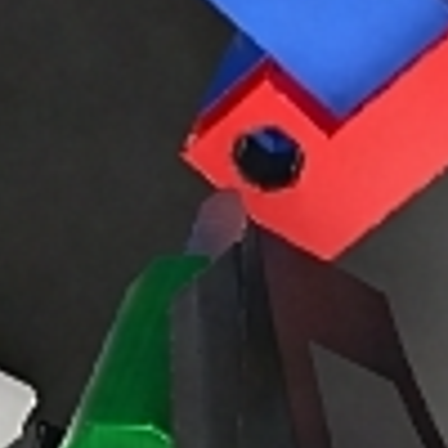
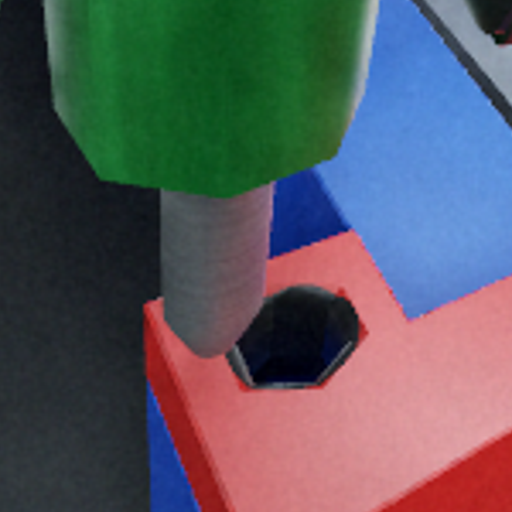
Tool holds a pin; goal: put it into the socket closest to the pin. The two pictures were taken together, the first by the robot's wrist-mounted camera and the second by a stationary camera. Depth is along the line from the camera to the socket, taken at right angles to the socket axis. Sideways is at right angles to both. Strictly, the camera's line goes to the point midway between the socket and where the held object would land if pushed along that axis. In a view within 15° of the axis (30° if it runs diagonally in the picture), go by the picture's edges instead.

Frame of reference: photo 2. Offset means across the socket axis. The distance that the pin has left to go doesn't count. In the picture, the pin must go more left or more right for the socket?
More right
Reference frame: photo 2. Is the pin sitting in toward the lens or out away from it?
in
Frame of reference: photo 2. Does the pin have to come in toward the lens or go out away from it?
out
